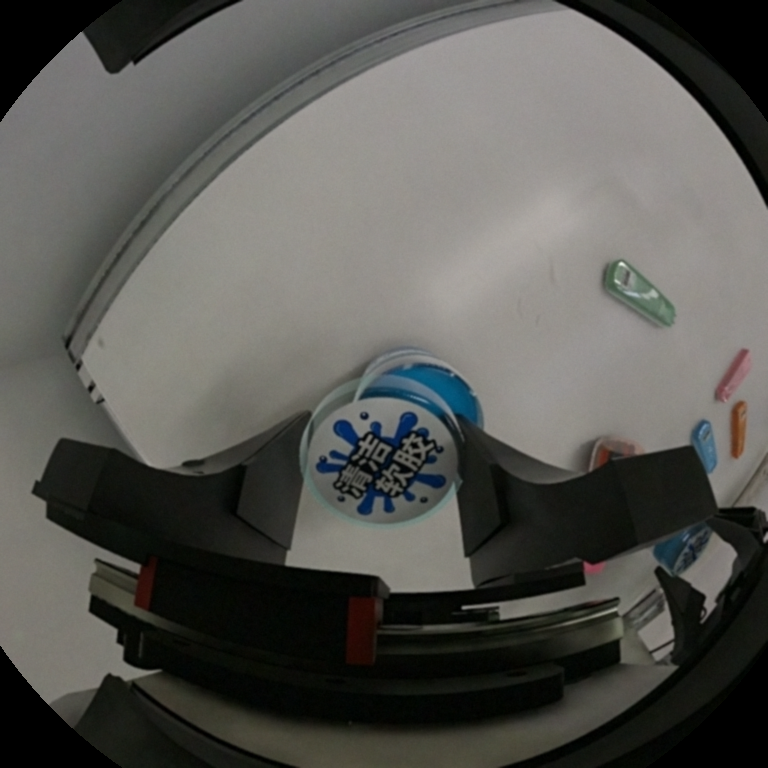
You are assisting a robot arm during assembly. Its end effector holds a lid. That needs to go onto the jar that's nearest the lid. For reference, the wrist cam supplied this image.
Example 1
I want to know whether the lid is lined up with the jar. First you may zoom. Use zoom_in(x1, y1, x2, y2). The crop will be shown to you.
zoom_in(160, 250, 540, 630)
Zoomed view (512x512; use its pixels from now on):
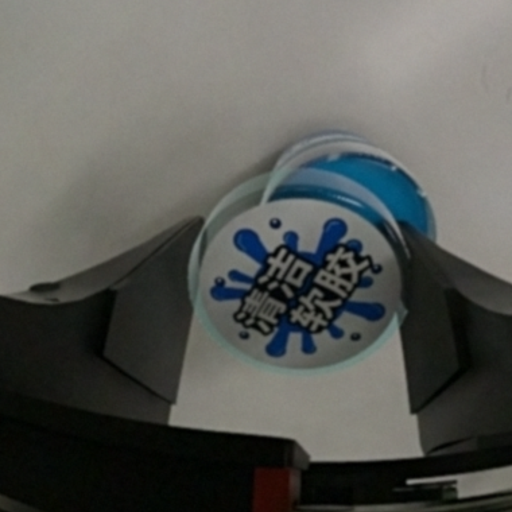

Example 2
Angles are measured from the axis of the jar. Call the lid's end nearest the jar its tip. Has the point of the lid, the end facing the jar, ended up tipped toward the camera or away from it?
Toward the camera

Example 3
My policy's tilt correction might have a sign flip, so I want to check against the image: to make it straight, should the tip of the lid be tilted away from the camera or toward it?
The tip should be tilted away from the camera.

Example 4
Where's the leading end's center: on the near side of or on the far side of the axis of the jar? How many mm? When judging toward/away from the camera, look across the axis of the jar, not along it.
0.4 mm to the far side

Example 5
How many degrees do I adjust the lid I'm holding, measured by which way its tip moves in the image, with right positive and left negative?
-2°

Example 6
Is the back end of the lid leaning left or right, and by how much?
Left, 2°

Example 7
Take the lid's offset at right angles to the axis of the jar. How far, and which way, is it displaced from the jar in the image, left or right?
16.7 mm left

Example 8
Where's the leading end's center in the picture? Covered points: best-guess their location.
[300, 267]

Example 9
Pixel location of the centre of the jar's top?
[348, 245]

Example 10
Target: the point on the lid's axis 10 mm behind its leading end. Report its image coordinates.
[300, 284]

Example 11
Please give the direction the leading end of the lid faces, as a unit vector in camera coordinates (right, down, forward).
[0.02, -0.30, 0.95]

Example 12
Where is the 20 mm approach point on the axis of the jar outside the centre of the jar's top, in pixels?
[356, 269]

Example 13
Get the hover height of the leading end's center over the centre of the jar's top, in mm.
12.1

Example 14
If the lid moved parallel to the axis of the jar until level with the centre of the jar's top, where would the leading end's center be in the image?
[300, 253]

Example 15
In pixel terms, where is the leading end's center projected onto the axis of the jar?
[353, 258]

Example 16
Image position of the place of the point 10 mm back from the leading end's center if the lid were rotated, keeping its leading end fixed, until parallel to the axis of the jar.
[301, 281]
